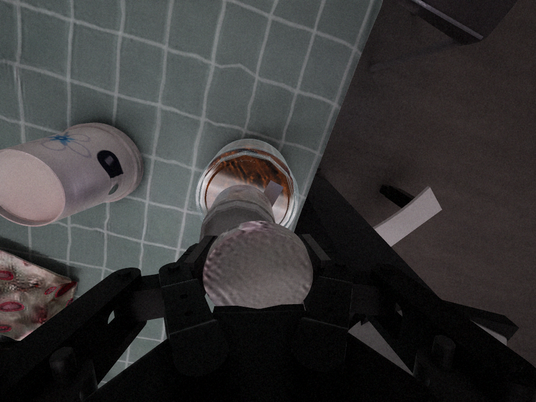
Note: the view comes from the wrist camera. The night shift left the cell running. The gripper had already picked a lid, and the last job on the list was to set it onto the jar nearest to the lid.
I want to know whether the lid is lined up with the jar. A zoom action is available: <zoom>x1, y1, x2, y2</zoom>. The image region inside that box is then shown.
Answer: <zoom>170, 150, 370, 350</zoom>
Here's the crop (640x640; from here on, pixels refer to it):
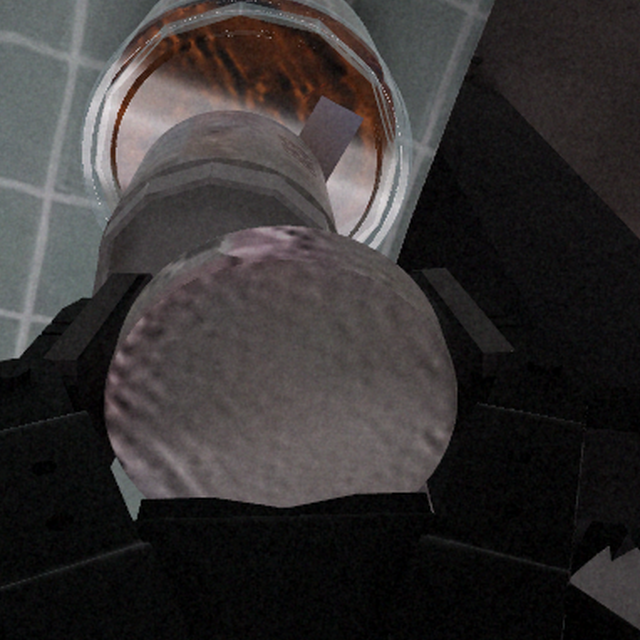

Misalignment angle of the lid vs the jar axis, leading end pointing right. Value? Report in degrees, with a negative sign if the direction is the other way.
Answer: -0.2

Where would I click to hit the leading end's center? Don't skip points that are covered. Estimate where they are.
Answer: [282, 372]

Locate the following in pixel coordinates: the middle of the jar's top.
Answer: [218, 293]

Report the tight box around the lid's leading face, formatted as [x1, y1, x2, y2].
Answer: [115, 226, 445, 499]

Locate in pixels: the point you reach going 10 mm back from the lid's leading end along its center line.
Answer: [282, 412]

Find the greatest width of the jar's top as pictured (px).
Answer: 249 px

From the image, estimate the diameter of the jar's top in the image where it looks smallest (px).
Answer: 217 px

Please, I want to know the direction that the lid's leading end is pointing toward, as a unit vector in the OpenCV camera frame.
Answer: [-0.04, -0.37, 0.93]

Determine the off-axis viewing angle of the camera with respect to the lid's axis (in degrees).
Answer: 36.2°

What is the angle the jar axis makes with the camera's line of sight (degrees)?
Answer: 30.1°

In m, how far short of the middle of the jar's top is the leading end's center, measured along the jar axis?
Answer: 0.0251 m

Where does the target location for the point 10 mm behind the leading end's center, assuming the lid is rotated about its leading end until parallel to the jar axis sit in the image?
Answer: [282, 411]

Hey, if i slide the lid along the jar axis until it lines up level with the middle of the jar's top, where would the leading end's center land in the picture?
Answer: [281, 296]
